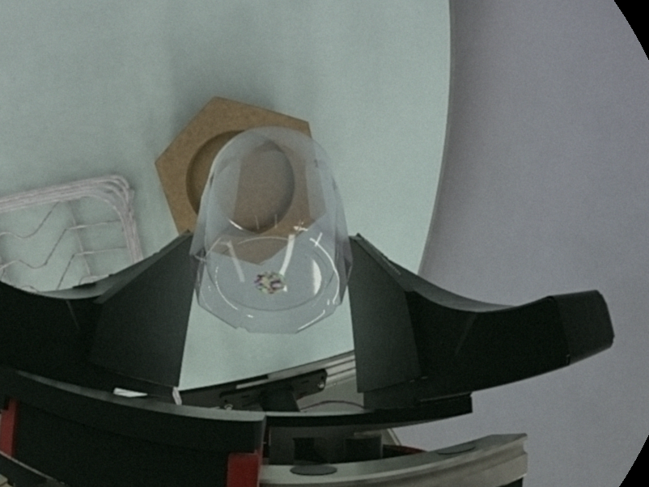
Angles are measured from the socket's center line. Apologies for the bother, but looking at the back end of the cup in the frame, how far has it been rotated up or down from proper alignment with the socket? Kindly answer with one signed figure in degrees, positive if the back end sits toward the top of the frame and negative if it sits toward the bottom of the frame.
-13°
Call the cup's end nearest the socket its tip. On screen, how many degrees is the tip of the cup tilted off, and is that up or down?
13°, up
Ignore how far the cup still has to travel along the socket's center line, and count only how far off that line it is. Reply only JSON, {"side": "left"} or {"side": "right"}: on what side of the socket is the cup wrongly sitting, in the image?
{"side": "right"}
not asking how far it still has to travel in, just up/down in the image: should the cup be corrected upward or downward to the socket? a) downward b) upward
a
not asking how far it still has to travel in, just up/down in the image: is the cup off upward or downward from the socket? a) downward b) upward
b
